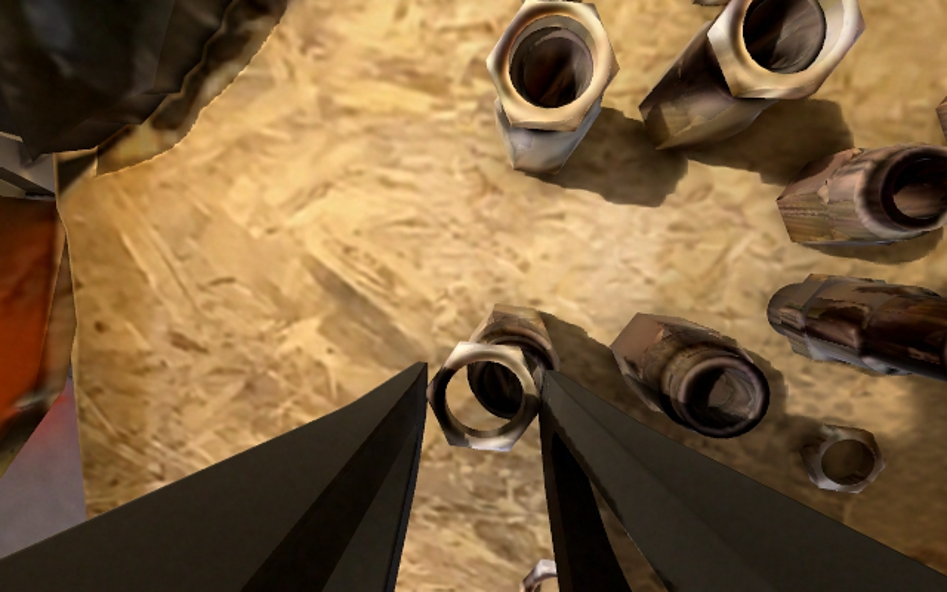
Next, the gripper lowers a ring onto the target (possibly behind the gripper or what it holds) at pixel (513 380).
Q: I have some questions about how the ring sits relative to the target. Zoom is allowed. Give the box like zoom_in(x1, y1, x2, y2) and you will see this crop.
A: zoom_in(380, 250, 610, 480)
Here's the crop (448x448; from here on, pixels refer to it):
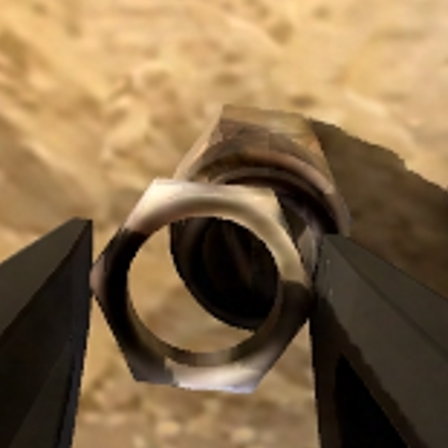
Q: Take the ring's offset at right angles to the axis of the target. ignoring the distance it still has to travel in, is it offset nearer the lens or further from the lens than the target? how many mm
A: further from the lens, 3 mm
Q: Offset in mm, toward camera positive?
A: -3 mm
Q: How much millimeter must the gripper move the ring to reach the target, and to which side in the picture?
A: 7 mm to the right
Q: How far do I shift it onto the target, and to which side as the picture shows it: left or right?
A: 7 mm to the right
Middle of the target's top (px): [259, 254]
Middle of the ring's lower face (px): [203, 280]
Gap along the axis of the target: 3 mm
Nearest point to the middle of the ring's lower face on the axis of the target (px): [259, 262]
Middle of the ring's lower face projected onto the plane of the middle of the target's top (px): [204, 272]
